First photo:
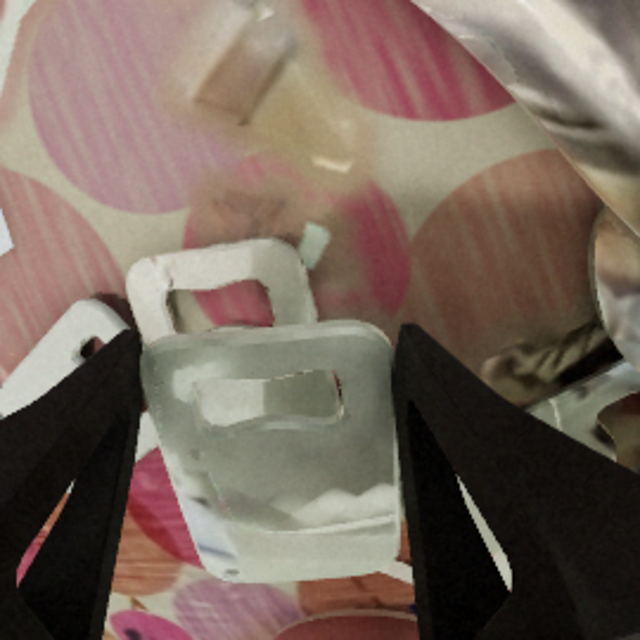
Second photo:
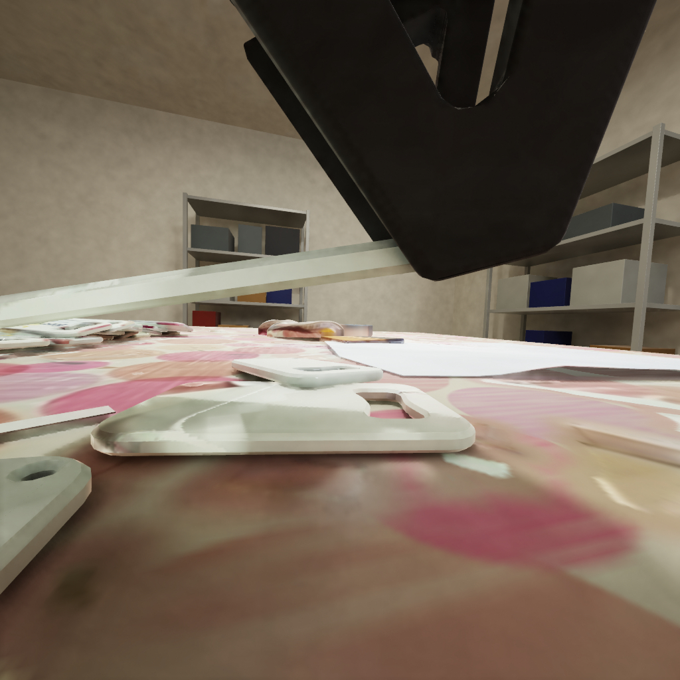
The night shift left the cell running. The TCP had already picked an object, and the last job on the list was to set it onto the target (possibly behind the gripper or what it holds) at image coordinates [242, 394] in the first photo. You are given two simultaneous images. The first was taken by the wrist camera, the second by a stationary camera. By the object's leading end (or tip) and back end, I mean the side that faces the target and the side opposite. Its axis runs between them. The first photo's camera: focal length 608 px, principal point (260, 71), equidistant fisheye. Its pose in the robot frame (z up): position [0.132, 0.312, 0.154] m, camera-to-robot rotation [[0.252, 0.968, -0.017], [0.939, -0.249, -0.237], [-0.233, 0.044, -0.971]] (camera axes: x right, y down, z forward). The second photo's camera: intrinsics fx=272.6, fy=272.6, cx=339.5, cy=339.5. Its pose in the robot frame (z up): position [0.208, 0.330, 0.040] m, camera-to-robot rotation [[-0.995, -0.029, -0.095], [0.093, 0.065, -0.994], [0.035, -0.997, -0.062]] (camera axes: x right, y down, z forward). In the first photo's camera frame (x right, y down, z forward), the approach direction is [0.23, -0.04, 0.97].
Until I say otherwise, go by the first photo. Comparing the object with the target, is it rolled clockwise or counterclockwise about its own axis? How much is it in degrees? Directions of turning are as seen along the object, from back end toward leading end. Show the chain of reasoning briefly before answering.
Across its leading end, its midline runs from (175, 477) to (396, 460)
Matched to the target, that would run from (179, 486) to (395, 450)
So it's rolled about 8° clockwise
Final answer: 8° clockwise

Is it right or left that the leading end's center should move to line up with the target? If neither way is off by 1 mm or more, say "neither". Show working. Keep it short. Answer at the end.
Leading end at (284, 473), target at (242, 394)
Gap along the axis ≈ 29.4 mm
Pushed straight on, it lands at (307, 404)
Its miss has a component of 63.7 px right
Scale that way ≈ 3.8 px/mm
Offset = 63.7 / 3.8 = 16.8 mm
Final answer: left

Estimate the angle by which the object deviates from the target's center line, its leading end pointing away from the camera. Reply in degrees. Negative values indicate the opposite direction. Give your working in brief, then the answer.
Leading end at (284, 473)
10 mm back along its center line: (284, 506)
If it were straight, that would be at (274, 501)
The difference has a component of 2.4 px farther from the camera
At about 3.27 px/mm, that's 2.4 / 3.27 = 0.7 mm
Its back end leans asin(0.7 / 10) = 4° that way, so its leading end points closer to the camera
Final answer: -4

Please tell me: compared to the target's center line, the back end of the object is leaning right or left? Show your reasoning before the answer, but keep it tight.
Leading end at (284, 473)
10 mm back along its center line: (284, 506)
If it were straight, that would be at (274, 501)
The difference has a component of 10.7 px right
At about 4.81 px/mm, that's 10.7 / 4.81 = 2.2 mm
Its back end leans asin(2.2 / 10) = 13° that way, so its leading end points left
Final answer: right
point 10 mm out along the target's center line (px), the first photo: (232, 414)
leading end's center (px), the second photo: (275, 288)
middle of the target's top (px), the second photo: (300, 400)
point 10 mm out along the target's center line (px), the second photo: (301, 365)
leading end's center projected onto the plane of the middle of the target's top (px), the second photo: (273, 420)

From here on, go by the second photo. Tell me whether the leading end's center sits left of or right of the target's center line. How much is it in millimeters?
6.7 mm left

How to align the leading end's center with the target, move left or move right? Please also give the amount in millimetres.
6.7 mm right

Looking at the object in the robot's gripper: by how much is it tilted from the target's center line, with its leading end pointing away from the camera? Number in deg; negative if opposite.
8

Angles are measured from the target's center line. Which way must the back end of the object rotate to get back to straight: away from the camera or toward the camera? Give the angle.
Away from the camera, 8°

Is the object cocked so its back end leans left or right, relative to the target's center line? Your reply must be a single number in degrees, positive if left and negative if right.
11

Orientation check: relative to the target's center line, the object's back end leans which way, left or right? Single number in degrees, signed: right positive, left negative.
-11
